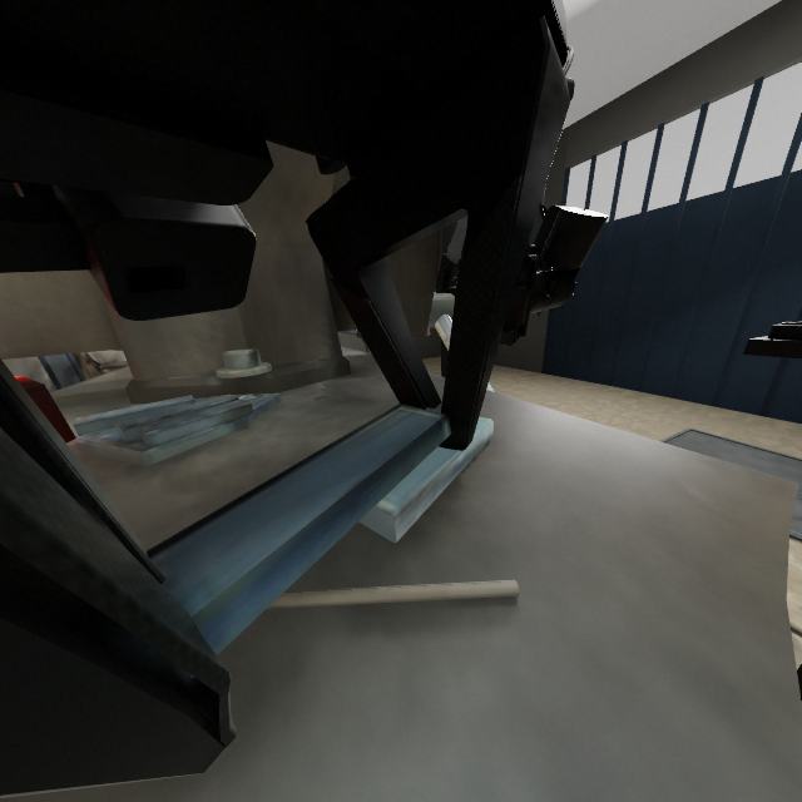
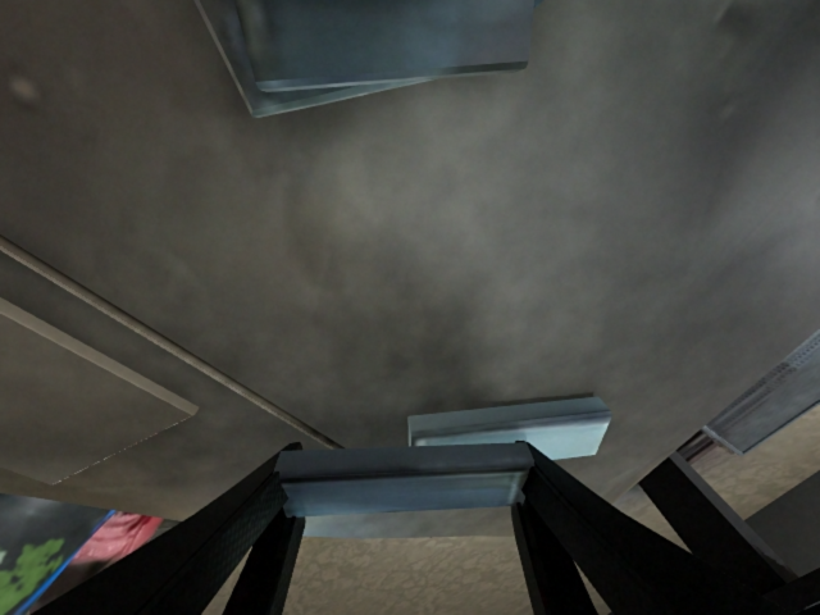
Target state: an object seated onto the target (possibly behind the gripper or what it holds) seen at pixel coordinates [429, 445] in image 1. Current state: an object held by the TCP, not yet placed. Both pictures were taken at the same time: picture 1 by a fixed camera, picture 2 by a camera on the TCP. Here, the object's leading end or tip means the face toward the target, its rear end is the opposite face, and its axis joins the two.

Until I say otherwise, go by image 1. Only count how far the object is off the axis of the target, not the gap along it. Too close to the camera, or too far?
Too close.
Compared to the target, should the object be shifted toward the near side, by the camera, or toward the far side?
Toward the far side, 22.7 mm.
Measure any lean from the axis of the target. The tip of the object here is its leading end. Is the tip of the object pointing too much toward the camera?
No
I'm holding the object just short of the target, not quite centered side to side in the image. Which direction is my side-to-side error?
Leftward.
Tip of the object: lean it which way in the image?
Left
